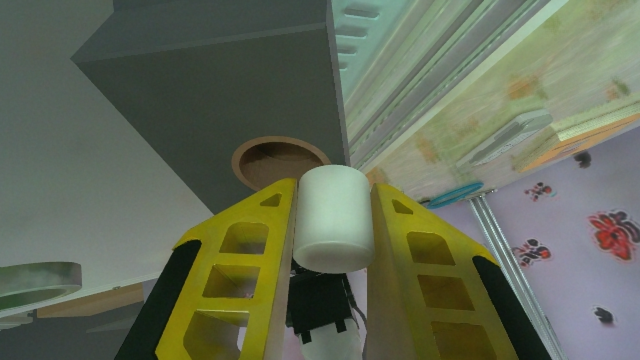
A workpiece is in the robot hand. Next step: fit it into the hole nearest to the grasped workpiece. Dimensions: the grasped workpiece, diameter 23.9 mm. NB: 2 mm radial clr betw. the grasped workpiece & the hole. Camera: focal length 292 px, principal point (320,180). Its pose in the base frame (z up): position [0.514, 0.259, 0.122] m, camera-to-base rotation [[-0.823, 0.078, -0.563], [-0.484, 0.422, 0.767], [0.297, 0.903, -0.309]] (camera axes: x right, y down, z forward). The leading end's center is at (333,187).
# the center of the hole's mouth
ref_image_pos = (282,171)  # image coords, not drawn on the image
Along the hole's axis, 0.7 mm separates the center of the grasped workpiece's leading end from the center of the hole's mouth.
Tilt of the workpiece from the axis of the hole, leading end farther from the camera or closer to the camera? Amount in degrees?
Farther, 1 degree

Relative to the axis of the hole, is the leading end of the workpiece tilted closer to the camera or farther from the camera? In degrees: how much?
Farther, 1 degree

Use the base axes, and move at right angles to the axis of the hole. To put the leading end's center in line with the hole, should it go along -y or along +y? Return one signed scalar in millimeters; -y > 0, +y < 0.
-2.1

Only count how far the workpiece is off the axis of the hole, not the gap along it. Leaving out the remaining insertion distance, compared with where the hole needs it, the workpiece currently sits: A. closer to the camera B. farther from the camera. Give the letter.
B

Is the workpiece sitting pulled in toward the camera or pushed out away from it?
Pushed out away from the camera, 5.8 mm.

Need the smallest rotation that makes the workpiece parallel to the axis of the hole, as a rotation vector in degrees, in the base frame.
[-1, 0, 0]

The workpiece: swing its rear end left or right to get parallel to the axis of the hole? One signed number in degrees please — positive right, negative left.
-1

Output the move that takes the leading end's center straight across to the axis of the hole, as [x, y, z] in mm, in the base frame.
[16.5, 2.1, -7.5]
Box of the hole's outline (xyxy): [239, 141, 325, 194]
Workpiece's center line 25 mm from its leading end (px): (333,257)
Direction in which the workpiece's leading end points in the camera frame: [0.03, -0.81, 0.59]
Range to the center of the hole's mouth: 9.6 cm
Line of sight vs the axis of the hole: 53 degrees
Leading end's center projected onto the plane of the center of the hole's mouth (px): (333,185)
